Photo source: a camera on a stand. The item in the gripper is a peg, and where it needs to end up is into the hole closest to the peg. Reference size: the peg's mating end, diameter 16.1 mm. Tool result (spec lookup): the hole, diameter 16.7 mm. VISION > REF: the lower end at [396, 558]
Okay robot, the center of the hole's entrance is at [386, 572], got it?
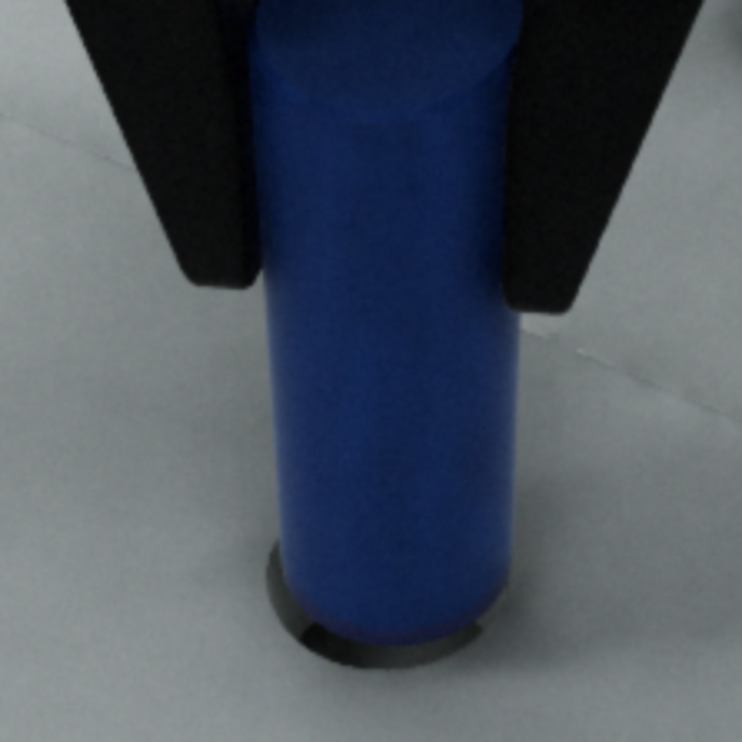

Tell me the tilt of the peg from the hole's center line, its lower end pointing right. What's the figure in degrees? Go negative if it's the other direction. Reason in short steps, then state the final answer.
Lower end at [396, 558]
30 mm back along its center line: [386, 260]
If it were straight, that would be at [382, 260]
The difference has a component of 4.1 px right
At about 16.34 px/mm, that's 4.1 / 16.34 = 0.3 mm
Its top leans asin(0.3 / 30) = 1° that way, so its lower end points left
So: -1

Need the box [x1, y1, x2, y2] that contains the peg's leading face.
[281, 470, 512, 650]

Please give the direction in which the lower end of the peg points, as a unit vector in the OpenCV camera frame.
[0.14, 0.56, 0.81]

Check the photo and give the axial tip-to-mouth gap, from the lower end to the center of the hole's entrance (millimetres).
2.4

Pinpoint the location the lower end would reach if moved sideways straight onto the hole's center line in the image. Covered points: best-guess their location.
[385, 551]

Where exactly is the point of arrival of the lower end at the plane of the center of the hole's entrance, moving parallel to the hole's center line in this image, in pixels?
[397, 579]
